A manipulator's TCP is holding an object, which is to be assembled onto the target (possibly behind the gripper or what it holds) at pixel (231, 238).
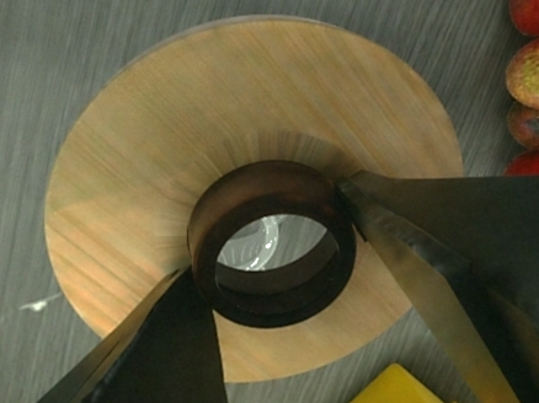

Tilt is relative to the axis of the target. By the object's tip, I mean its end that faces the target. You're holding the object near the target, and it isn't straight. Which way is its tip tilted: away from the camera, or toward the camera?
toward

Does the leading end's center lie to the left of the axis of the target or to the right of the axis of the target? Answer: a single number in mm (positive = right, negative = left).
+12.1

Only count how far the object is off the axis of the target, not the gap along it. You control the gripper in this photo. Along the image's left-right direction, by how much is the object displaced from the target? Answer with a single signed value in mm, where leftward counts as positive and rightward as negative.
-12.1 mm

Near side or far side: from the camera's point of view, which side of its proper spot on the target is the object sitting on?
Near side

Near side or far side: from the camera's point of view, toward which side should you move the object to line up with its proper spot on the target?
Far side

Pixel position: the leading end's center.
[263, 209]

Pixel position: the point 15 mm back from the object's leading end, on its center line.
[270, 239]

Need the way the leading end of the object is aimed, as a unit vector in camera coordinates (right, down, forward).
[-0.15, -0.34, 0.93]
